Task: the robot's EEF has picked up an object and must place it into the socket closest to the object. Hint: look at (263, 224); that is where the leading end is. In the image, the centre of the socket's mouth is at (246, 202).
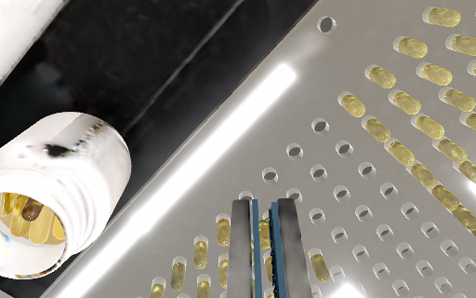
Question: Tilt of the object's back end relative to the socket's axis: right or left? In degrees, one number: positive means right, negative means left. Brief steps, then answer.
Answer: Leading end at (263, 224)
10 mm back along its center line: (263, 233)
If it were straight, that would be at (265, 238)
The difference has a component of 1.3 px left
At about 2.68 px/mm, that's 1.3 / 2.68 = 0.5 mm
Its back end leans asin(0.5 / 10) = 3° that way, so its leading end points right
Answer: -3
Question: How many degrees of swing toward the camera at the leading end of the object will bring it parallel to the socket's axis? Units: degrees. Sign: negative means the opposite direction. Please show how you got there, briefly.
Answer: Leading end at (263, 224)
10 mm back along its center line: (263, 233)
If it were straight, that would be at (265, 238)
The difference has a component of 4.3 px toward the camera
At about 2.31 px/mm, that's 4.3 / 2.31 = 1.9 mm
Its back end leans asin(1.9 / 10) = 11° that way, so its leading end points away from the camera
Answer: +11
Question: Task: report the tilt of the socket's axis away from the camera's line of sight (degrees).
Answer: 28 degrees
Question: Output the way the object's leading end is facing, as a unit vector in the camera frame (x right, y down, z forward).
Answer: [0.03, -0.18, 0.98]
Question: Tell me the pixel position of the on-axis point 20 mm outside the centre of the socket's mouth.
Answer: (250, 225)
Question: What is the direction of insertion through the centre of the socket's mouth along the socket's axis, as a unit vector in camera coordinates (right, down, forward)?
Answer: [-0.05, -0.35, 0.93]
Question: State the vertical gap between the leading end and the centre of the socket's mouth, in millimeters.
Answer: 22.9 mm
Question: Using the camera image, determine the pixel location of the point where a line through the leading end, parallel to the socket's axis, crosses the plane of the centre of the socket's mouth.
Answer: (257, 197)
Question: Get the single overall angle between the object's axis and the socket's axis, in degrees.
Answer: 11 degrees
